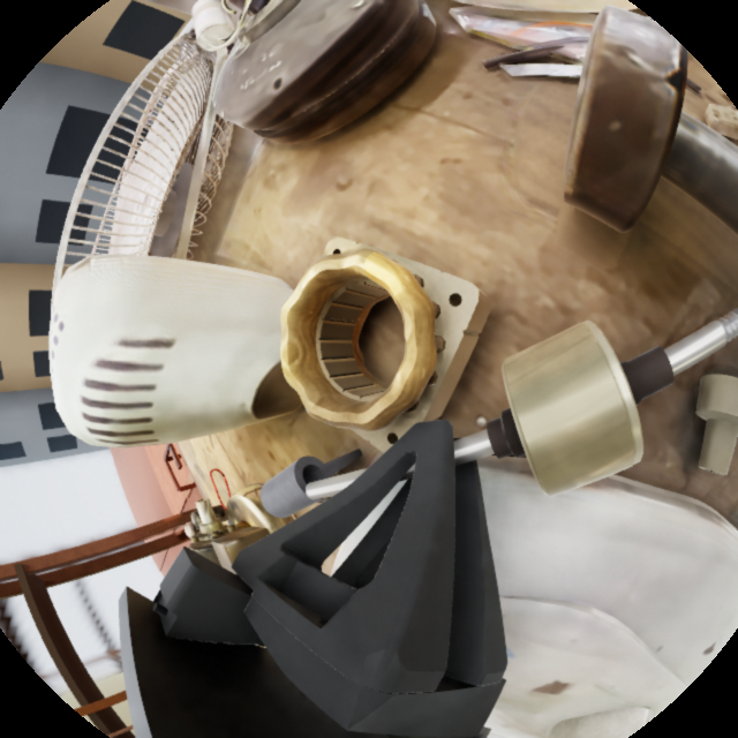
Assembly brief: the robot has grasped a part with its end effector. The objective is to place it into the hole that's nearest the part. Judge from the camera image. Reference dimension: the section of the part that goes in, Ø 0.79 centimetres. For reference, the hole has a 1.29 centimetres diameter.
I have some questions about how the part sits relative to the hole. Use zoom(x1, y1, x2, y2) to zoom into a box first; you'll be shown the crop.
zoom(240, 420, 360, 540)
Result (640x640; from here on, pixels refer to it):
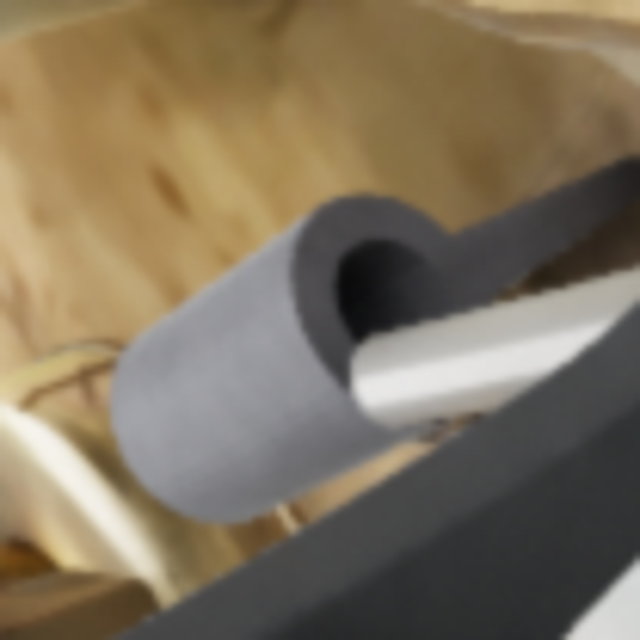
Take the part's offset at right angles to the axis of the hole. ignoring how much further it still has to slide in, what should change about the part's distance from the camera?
make it farther
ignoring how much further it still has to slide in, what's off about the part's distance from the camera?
it's too close
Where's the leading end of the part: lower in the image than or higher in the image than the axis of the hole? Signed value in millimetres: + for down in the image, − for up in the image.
4.9
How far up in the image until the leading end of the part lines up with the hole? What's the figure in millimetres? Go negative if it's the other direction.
4.9
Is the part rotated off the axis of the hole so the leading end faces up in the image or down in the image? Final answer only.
up
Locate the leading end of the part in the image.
(380, 382)
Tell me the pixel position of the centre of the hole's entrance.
(397, 305)
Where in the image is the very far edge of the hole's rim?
(443, 279)
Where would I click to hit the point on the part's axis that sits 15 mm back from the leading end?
(503, 355)
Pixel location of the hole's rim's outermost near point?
(348, 333)
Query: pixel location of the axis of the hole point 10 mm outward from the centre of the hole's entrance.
(464, 263)
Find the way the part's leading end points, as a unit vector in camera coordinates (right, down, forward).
[-0.76, 0.40, 0.51]
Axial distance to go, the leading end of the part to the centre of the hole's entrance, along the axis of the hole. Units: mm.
1.3 mm
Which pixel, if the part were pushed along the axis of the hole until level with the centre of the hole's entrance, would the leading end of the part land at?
(371, 387)
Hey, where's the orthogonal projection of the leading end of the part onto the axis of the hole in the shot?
(406, 300)
